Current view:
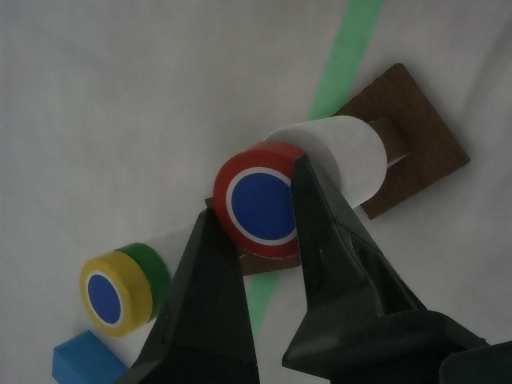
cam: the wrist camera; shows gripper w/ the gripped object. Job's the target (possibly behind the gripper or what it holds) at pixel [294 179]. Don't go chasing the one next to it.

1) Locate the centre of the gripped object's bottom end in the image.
(277, 193)
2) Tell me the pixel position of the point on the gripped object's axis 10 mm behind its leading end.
(267, 204)
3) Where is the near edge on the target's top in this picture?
(339, 161)
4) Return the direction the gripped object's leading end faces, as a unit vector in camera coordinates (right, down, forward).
[0.38, -0.37, 0.85]
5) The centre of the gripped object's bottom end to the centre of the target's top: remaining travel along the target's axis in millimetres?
7.1 mm
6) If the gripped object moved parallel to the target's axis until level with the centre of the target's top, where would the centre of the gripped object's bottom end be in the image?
(287, 189)
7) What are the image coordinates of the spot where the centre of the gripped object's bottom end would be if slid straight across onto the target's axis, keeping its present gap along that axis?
(283, 183)
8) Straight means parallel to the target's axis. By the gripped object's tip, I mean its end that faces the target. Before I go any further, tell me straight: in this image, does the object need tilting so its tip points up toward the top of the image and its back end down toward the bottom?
No
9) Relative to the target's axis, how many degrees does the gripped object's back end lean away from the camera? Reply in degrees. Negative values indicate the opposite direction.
-9
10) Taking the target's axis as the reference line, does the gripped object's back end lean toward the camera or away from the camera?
Toward
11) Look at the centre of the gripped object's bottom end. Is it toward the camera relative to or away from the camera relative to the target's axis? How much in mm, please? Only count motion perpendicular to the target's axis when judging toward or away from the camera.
Away, 4.2 mm
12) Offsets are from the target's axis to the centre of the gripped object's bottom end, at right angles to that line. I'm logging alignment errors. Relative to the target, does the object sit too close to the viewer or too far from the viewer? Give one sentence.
It sits too far from the viewer.
